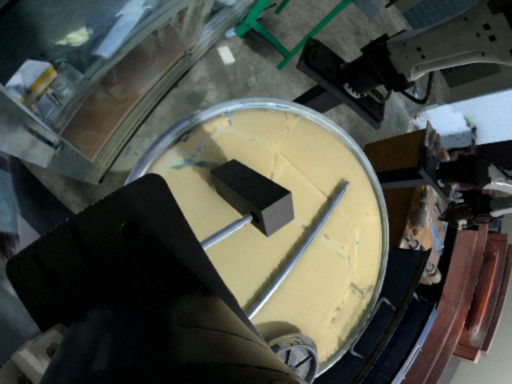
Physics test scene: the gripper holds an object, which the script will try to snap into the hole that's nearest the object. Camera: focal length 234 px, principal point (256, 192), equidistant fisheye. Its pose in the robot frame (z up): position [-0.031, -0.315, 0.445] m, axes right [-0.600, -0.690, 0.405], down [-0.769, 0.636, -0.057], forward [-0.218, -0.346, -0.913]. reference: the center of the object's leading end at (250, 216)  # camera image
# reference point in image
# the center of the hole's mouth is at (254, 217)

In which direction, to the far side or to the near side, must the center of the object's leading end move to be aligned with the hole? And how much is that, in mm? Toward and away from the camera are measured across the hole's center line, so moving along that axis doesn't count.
Hard to tell from this view: somewhere between 6.0 mm to the near side and 4.0 mm to the far side. I'd look again from closer, or from another side.
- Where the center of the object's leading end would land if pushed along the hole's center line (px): (253, 214)
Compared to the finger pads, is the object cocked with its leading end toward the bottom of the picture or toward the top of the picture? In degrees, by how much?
0°
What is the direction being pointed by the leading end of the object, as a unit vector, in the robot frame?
[-0.20, -0.98, 0.00]
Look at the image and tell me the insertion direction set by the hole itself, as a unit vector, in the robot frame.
[-0.20, -0.98, 0.00]
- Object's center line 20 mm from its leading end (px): (229, 229)
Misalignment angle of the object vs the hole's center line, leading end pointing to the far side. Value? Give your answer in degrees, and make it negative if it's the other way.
0
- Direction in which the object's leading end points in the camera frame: [0.79, -0.47, 0.39]
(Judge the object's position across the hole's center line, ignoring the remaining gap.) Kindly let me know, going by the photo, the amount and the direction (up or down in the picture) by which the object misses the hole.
Up, 2.3 mm
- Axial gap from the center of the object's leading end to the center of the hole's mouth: 3.1 mm
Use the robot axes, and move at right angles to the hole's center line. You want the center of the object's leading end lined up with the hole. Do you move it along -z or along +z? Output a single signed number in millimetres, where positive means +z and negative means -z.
-2.0
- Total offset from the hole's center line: 3.5 mm
